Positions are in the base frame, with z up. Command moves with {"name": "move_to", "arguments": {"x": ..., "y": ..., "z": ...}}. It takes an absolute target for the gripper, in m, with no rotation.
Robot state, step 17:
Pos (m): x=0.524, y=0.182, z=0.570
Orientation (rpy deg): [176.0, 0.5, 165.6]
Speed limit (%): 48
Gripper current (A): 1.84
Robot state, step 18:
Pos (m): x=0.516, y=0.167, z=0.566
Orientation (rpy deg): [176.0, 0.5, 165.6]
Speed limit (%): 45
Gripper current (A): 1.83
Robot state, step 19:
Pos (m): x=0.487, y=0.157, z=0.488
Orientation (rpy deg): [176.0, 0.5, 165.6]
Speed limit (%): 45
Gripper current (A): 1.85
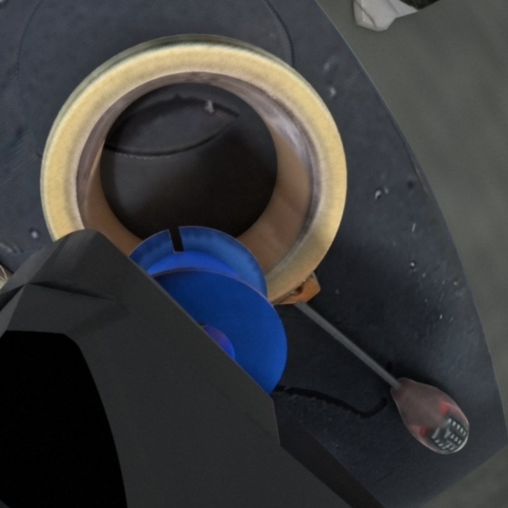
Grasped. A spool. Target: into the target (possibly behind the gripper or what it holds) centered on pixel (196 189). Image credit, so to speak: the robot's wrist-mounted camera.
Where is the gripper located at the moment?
x=0.487, y=0.157, z=0.488

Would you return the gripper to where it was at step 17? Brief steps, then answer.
Now at x=0.487, y=0.157, z=0.488
Move by x=0.037, y=0.025, z=0.082
x: 0.487 + 0.037 = 0.524
y: 0.157 + 0.025 = 0.182
z: 0.488 + 0.082 = 0.570
=> {"name": "move_to", "arguments": {"x": 0.524, "y": 0.182, "z": 0.570}}

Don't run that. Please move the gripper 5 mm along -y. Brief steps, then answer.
Now at x=0.487, y=0.157, z=0.488
Move by x=0.000, y=-0.005, z=0.000
x: 0.487 + 0.000 = 0.487
y: 0.157 - 0.005 = 0.152
z: 0.488 + 0.000 = 0.488
=> {"name": "move_to", "arguments": {"x": 0.487, "y": 0.152, "z": 0.488}}

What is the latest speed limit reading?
45%
